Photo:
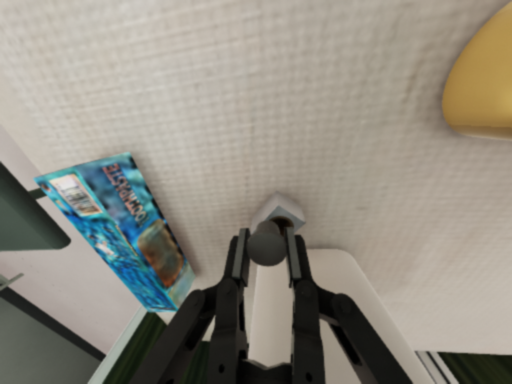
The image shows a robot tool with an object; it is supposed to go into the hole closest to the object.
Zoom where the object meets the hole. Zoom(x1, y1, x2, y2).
zoom(210, 180, 310, 280)
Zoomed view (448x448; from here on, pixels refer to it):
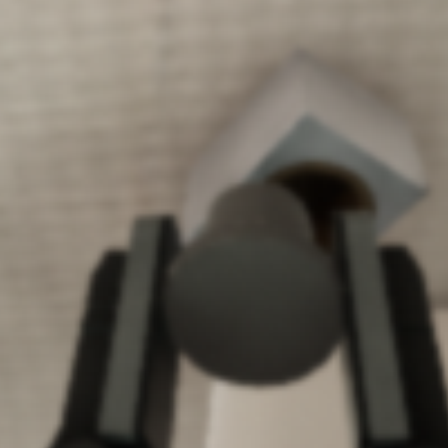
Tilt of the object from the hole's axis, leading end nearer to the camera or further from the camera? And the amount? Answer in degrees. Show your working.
Leading end at [257, 224]
20 mm back along its center line: [254, 288]
If it were straight, that would be at [257, 301]
The difference has a component of 12.5 px nearer to the camera
At about 4.13 px/mm, that's 12.5 / 4.13 = 3.0 mm
Its tail end leans asin(3.0 / 20) = 9° that way, so its leading end points further from the camera
Answer: 9° further
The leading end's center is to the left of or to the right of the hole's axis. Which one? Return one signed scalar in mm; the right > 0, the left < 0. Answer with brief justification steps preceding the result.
Leading end at [257, 224], hole at [312, 211]
Gap along the axis ≈ 15.8 mm
Pushed straight in, it lands at [258, 176]
Its miss has a component of 52.8 px to the left
Scale that way ≈ 4.43 px/mm
Offset = 52.8 / 4.43 = 11.9 mm
Answer: -11.9
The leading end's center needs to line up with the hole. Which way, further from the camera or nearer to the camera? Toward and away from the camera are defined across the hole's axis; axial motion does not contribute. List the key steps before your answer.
Leading end at [257, 224], hole at [312, 211]
Gap along the axis ≈ 15.8 mm
Pushed straight in, it lands at [258, 176]
Its miss has a component of 37.0 px nearer to the camera
Scale that way ≈ 3.5 px/mm
Offset = 37.0 / 3.5 = 10.6 mm
Answer: further
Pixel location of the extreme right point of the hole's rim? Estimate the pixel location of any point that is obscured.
[363, 210]
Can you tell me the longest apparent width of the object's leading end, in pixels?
105
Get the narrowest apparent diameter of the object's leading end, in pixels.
90
